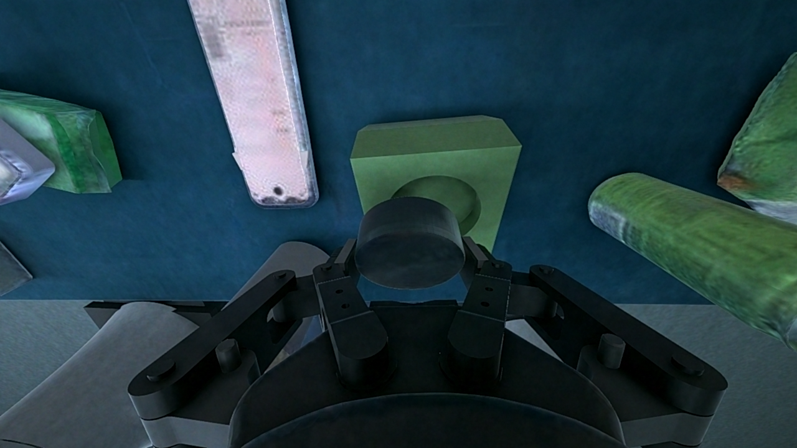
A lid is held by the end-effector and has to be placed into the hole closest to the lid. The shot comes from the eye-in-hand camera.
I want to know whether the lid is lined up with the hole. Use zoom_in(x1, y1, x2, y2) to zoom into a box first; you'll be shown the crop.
zoom_in(310, 40, 580, 310)
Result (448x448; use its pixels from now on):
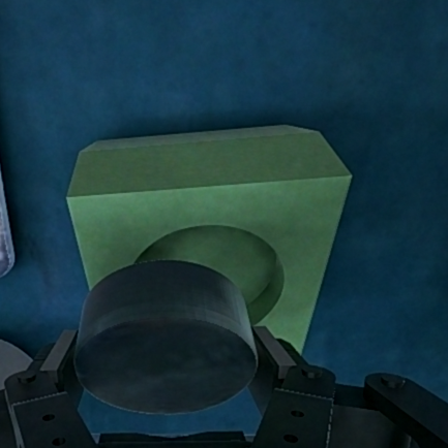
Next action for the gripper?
Swing the lid's rear end 4° to the near side, pivoting on its leading end. Shift the lid 17.1 mm right and 9.4 mm to the far side. Then slide it straight in.
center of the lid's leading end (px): [163, 319]
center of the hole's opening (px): [204, 290]
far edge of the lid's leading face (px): [170, 363]
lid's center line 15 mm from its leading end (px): [164, 352]
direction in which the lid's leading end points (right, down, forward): [0.00, -0.75, 0.66]
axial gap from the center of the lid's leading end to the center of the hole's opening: 23.6 mm
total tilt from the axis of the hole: 4°
